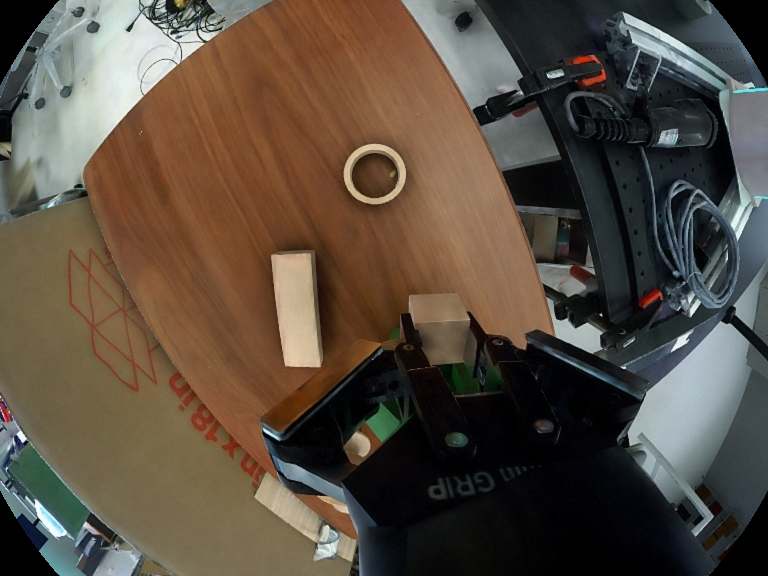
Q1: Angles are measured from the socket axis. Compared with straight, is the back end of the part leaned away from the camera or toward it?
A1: Toward the camera
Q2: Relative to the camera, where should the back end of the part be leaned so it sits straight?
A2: Away from the camera
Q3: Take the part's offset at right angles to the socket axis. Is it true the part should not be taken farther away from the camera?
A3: Yes
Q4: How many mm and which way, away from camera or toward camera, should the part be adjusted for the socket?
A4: 7.9 mm toward the camera.
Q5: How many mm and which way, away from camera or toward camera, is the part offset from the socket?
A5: 7.9 mm away from the camera.
